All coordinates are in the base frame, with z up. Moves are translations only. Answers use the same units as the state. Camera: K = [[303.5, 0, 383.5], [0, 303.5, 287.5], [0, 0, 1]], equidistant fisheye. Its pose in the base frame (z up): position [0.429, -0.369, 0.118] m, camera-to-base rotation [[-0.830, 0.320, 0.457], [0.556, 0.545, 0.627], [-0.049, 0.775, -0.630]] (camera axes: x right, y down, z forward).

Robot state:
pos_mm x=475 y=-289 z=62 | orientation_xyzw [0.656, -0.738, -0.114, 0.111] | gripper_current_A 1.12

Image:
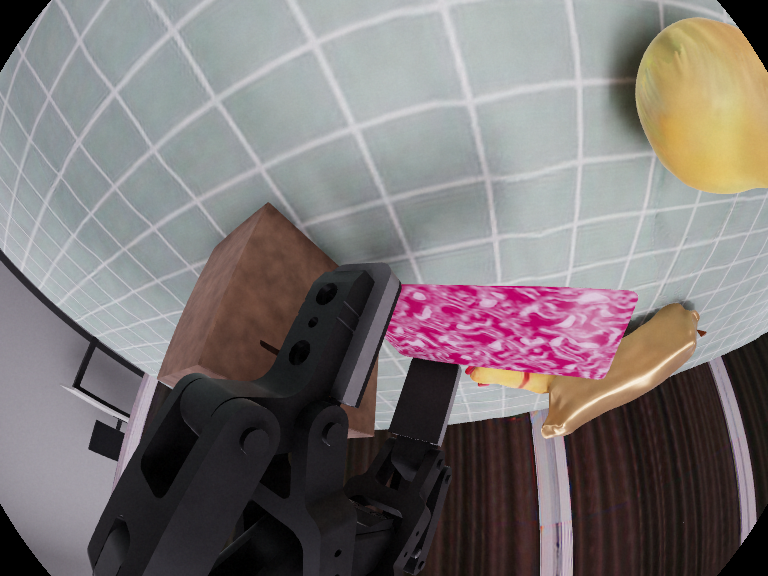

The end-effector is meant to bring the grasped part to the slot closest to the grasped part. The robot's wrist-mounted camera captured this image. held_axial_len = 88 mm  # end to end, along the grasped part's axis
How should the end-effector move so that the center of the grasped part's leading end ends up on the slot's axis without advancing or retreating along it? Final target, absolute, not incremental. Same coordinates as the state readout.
x=475 y=-283 z=73

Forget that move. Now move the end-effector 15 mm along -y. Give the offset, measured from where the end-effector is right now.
x=0 y=-15 z=0
